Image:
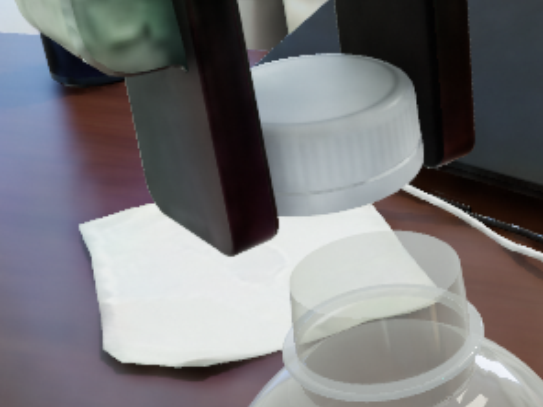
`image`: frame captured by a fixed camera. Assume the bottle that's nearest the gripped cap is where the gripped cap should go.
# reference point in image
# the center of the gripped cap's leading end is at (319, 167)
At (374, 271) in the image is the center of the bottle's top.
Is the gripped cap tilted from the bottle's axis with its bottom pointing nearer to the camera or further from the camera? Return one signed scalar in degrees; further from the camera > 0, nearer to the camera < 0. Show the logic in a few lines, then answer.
Bottom at (319, 167)
10 mm back along its center line: (310, 100)
If it were straight, that would be at (309, 99)
The difference has a component of 0.7 px nearer to the camera
At about 2.69 px/mm, that's 0.7 / 2.69 = 0.3 mm
Its top leans asin(0.3 / 10) = 2° that way, so its bottom points further from the camera
So: 2
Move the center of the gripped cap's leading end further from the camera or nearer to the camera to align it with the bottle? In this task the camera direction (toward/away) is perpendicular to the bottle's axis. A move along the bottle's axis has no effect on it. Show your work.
Bottom at (319, 167), bottle at (374, 271)
Gap along the axis ≈ 16.6 mm
Pushed straight on, it lands at (334, 271)
Its miss has a component of 5.8 px further from the camera
Scale that way ≈ 3.44 px/mm
Offset = 5.8 / 3.44 = 1.7 mm
So: Nearer
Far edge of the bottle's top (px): (368, 231)
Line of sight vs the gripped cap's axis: 64 degrees
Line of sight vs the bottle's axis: 60 degrees
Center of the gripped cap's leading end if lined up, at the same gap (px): (361, 166)
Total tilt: 1 degree
